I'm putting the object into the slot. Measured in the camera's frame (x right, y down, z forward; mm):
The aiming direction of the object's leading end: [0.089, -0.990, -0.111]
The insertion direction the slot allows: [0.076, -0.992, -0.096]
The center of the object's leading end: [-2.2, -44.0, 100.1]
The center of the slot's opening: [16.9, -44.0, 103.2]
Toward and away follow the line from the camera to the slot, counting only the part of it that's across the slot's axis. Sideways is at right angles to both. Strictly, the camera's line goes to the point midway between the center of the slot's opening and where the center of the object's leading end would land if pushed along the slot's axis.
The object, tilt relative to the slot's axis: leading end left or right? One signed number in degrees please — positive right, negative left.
1
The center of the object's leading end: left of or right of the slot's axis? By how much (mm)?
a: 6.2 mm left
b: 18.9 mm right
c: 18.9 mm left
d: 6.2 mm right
c
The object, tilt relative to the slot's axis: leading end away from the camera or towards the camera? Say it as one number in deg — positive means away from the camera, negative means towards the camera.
-1
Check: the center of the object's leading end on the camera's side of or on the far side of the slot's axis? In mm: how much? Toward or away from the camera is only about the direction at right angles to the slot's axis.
Camera's side, 3.9 mm
